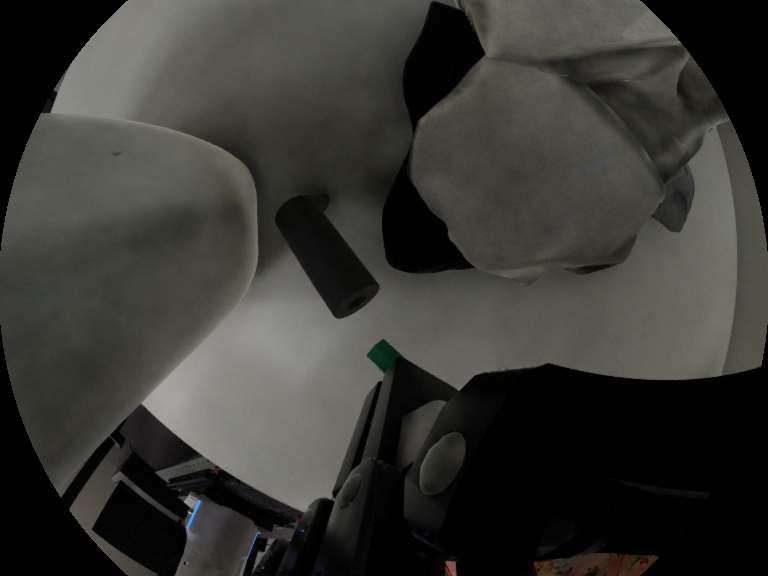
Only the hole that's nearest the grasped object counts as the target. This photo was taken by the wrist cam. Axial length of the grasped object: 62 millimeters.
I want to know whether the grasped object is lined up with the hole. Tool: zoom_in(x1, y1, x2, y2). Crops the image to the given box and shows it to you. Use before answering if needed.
zoom_in(300, 260, 420, 380)
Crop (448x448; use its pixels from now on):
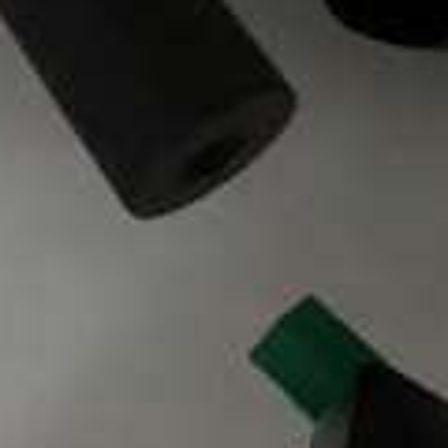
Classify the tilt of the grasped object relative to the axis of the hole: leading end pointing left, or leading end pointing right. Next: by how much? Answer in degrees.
Left, 11°
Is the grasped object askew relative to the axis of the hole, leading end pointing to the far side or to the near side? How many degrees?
Far side, 2°
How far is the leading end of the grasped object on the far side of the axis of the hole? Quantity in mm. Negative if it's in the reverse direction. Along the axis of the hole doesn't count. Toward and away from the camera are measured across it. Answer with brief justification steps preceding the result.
Leading end at (279, 328), hole at (215, 157)
Gap along the axis ≈ 18.1 mm
Pushed straight in, it lands at (157, 157)
Its miss has a component of 33.1 px to the near side
Scale that way ≈ 3.4 px/mm
Offset = 33.1 / 3.4 = 9.7 mm
Answer: -9.7
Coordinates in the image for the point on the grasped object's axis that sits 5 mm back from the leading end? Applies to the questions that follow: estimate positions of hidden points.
(323, 369)
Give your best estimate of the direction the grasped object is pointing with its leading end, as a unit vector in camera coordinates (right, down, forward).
[-0.73, -0.63, 0.29]
